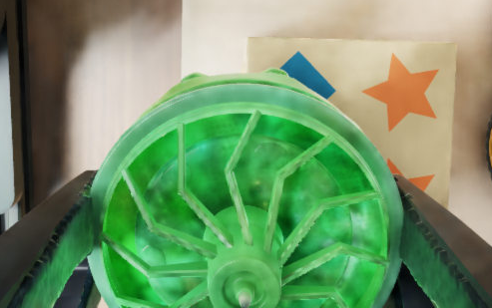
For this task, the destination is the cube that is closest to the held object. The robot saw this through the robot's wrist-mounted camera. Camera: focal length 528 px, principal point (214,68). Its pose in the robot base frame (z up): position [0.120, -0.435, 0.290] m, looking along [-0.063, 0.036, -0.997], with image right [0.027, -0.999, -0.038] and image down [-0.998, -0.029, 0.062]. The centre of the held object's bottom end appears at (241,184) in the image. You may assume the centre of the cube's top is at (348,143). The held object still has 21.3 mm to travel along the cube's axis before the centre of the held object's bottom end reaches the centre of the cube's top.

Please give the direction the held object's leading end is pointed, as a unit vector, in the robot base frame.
[0.14, 0.01, -0.99]

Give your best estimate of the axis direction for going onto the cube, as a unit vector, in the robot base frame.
[0.00, 0.00, -1.00]

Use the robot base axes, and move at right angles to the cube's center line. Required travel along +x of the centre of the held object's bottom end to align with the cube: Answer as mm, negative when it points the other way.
+4.8

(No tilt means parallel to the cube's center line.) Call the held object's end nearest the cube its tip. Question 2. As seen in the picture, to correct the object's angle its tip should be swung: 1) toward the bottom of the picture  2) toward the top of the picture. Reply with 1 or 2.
1

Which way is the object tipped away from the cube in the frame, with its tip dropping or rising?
rising

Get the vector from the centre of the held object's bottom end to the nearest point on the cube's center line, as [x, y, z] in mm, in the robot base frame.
[4.8, -25.4, 0.0]

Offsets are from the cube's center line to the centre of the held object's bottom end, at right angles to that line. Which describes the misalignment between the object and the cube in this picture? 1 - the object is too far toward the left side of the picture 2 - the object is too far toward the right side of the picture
1

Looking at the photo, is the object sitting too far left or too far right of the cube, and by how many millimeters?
Too far left, 25.5 mm

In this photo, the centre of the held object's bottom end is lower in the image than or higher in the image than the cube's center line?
Lower
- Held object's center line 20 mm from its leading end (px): (242,236)
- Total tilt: 8°
